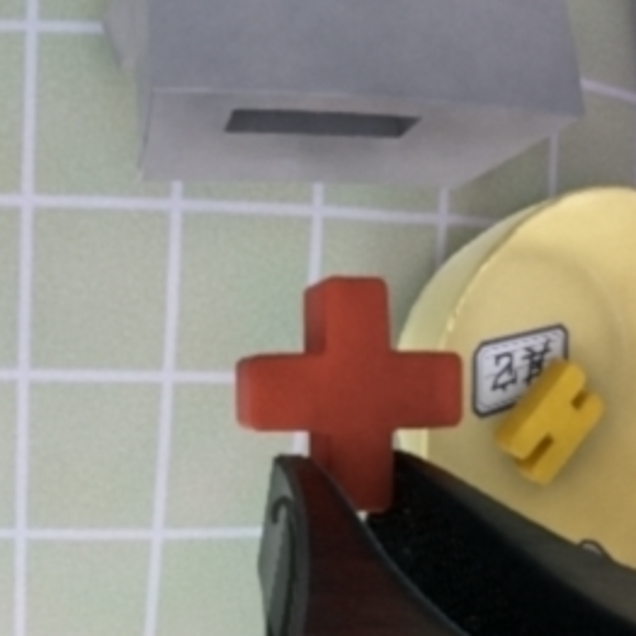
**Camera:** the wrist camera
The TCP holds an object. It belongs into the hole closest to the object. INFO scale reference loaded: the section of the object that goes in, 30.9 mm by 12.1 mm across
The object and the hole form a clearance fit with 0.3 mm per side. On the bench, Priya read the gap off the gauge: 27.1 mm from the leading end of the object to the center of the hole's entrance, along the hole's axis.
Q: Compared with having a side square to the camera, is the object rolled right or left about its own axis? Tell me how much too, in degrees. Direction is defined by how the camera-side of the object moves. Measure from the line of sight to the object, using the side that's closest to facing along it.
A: Right, 18.7°
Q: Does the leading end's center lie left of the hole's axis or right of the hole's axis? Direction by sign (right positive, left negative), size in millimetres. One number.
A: 1.9
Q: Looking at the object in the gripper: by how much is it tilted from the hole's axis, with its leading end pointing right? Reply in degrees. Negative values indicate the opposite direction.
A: -1.2
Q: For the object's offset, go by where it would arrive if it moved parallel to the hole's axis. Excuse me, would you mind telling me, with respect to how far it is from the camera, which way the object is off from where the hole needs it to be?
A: Too near the camera
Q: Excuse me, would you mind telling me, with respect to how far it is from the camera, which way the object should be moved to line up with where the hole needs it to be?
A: Farther from the camera
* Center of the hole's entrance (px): (322, 123)
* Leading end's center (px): (343, 280)
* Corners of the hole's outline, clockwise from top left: (233, 108), (424, 116), (398, 138), (222, 132)
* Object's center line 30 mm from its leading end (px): (348, 486)
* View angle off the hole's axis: 72.3°
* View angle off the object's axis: 82.5°
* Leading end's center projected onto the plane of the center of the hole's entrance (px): (332, 104)
